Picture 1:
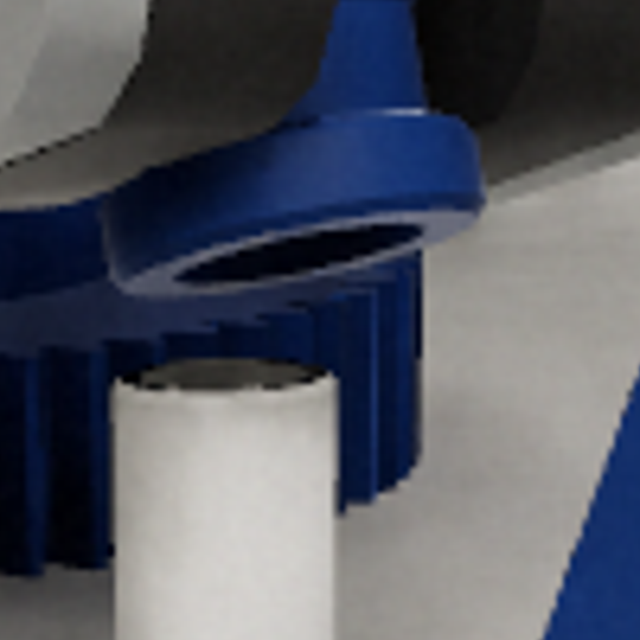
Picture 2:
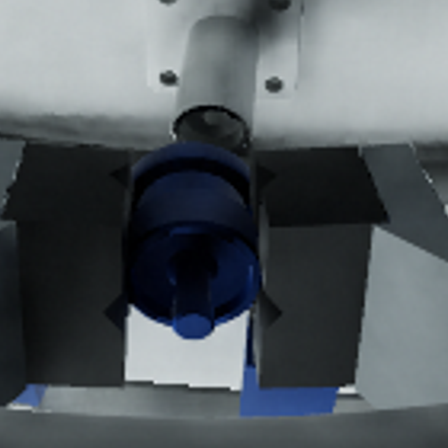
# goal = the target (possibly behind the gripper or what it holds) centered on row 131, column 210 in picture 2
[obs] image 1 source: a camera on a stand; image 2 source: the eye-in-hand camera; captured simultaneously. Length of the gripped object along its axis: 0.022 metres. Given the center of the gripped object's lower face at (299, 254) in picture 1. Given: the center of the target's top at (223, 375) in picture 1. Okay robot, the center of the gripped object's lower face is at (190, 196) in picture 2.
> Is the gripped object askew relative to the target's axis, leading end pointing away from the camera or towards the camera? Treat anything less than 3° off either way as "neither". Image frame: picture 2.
away
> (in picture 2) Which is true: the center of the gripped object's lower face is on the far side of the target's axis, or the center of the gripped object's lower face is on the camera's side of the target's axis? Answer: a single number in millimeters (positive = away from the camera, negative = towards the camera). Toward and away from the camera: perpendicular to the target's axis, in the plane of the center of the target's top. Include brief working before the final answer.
Picture 2: leading end at (190, 196), target at (210, 131)
Picture 1: leading end at (299, 254), target at (223, 375)
Let g be the gap along the axis, d the offset away from picture 2's camera, and s the offset to the right in picture 2
s ≈ -1.1 mm
In picture 2 it looks 7.0 mm out along the axis: 0.71 g + 0.71 d + 0.01 s = 7.0
In picture 1 it looks 4.1 mm out along the axis: 0.99 g - 0.12 d + 0.12 s = 4.1
Solving: g = 4.9 mm, d = 5.0 mm
Final answer: 5.0
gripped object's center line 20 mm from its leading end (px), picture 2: (193, 315)
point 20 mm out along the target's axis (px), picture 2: (190, 287)
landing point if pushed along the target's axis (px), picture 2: (195, 163)
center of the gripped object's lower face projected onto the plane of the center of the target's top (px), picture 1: (299, 394)
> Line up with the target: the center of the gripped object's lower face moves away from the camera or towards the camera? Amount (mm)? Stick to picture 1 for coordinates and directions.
away, 4.4 mm
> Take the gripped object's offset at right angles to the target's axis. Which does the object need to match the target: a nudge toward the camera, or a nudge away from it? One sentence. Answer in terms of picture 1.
It needs a nudge away from the camera.
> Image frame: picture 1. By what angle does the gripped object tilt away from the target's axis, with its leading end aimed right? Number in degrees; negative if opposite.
9
